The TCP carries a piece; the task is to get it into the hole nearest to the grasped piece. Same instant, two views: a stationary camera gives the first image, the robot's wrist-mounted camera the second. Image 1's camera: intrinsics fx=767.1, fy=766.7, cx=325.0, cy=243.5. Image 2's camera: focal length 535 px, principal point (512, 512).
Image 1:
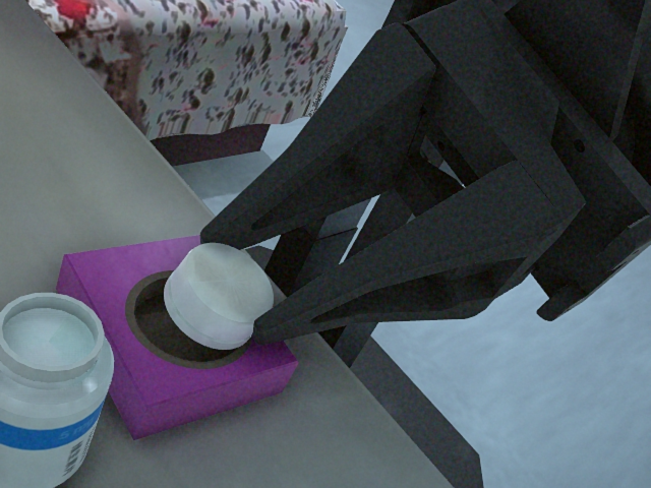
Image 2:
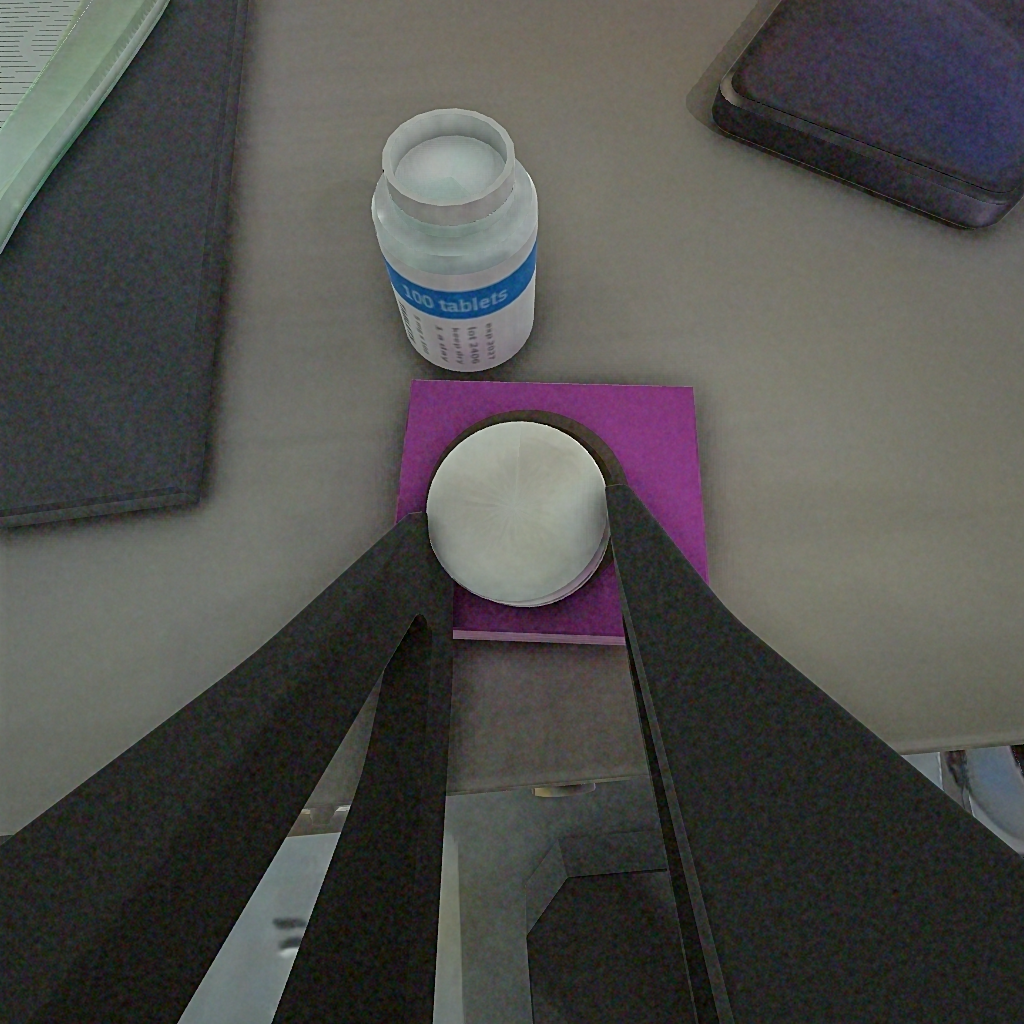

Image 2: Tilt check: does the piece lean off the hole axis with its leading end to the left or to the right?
Right

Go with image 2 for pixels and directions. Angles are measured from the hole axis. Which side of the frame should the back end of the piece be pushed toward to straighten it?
Right

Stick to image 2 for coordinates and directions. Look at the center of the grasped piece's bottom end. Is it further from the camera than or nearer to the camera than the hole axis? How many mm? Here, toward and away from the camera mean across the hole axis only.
Nearer, 5.1 mm

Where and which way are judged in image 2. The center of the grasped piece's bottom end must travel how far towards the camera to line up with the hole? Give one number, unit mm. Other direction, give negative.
-5.1

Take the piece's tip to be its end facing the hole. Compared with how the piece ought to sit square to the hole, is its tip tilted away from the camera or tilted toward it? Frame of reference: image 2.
Away from the camera

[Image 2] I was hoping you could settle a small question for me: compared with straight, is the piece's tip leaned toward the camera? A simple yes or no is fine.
No
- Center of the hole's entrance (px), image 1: (190, 317)
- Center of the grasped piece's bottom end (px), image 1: (210, 307)
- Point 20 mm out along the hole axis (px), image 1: (211, 265)
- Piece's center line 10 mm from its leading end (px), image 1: (227, 285)
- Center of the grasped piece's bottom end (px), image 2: (525, 522)
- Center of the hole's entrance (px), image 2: (527, 499)
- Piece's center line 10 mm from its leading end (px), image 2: (516, 510)
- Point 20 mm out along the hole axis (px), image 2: (529, 448)
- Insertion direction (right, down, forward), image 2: [0.02, 0.33, 0.94]
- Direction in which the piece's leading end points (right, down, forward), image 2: [0.17, 0.19, 0.97]
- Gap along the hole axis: 2.9 mm
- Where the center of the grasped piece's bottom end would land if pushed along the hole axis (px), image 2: (525, 527)
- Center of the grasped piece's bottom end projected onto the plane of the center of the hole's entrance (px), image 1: (207, 314)

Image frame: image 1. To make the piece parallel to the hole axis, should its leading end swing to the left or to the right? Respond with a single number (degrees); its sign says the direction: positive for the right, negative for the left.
12

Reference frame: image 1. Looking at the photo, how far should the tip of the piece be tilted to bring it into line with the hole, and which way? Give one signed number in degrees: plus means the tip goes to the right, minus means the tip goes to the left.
12°
